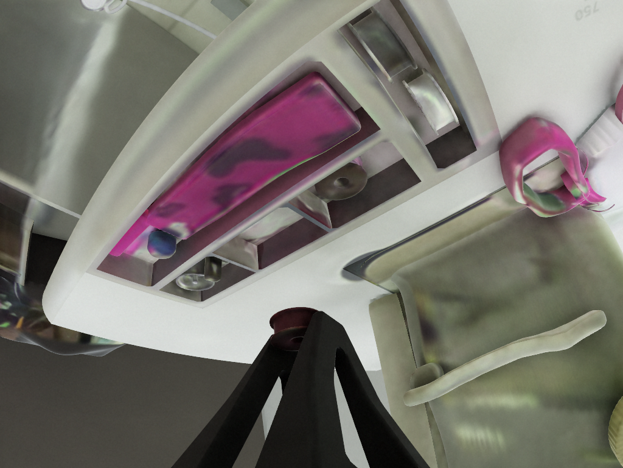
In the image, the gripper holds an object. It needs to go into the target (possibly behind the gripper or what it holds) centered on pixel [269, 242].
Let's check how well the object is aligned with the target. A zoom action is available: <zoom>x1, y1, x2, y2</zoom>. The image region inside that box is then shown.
<zoom>180, 170, 440, 430</zoom>
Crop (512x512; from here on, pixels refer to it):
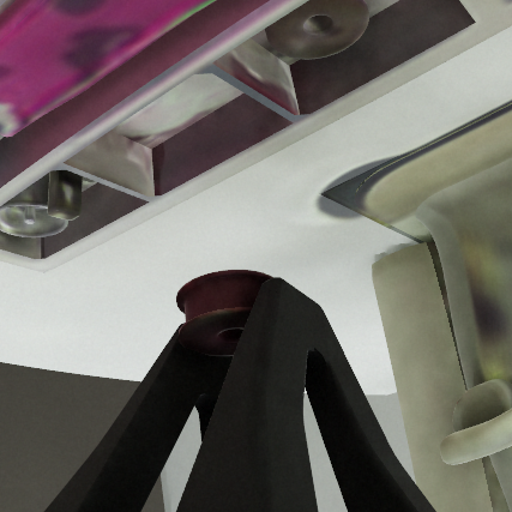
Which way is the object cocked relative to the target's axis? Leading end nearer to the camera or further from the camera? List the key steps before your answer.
Leading end at [229, 296]
10 mm back along its center line: [234, 342]
If it were straight, that would be at [236, 345]
The difference has a component of 2.0 px nearer to the camera
At about 1.25 px/mm, that's 2.0 / 1.25 = 1.6 mm
Its rear end leans asin(1.6 / 10) = 9° that way, so its leading end points further from the camera
Answer: further
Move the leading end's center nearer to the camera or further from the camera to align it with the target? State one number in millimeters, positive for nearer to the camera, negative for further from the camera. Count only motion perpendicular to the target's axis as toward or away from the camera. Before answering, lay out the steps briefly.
Leading end at [229, 296], target at [175, 143]
Gap along the axis ≈ 36.1 mm
Pushed straight in, it lands at [209, 139]
Its miss has a component of 0.7 px nearer to the camera
Scale that way ≈ 2.43 px/mm
Offset = 0.7 / 2.43 = 0.3 mm
Answer: -0.3
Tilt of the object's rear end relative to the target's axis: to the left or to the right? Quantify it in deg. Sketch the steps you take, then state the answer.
Leading end at [229, 296]
10 mm back along its center line: [234, 342]
If it were straight, that would be at [236, 345]
The difference has a component of 1.5 px to the left
At about 5.36 px/mm, that's 1.5 / 5.36 = 0.3 mm
Its rear end leans asin(0.3 / 10) = 2° that way, so its leading end points to the right
Answer: left, 2°
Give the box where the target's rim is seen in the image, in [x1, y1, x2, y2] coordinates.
[62, 67, 294, 199]
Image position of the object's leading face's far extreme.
[230, 318]
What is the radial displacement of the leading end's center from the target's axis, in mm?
7.6 mm
